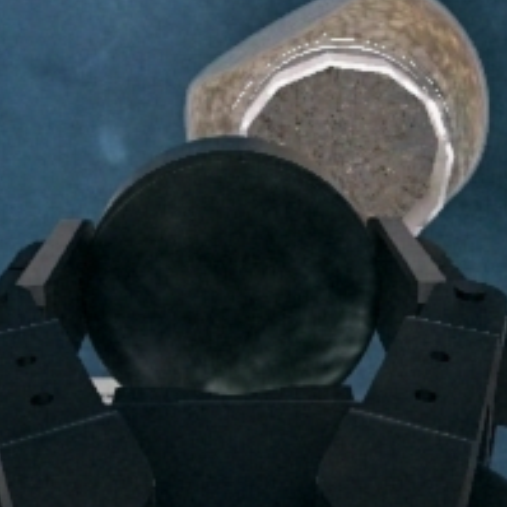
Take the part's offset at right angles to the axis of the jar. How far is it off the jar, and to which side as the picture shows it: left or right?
26.4 mm to the left
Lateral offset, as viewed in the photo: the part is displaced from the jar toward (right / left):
Left
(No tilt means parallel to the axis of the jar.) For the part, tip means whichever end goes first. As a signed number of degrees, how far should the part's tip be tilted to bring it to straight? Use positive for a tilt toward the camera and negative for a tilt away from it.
+4°
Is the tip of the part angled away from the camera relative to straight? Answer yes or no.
yes
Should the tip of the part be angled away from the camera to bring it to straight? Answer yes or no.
no
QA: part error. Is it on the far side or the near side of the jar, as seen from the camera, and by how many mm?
Far side, 14.7 mm
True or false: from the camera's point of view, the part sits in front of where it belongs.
False
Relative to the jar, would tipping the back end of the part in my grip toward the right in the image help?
No
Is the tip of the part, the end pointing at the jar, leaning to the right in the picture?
No
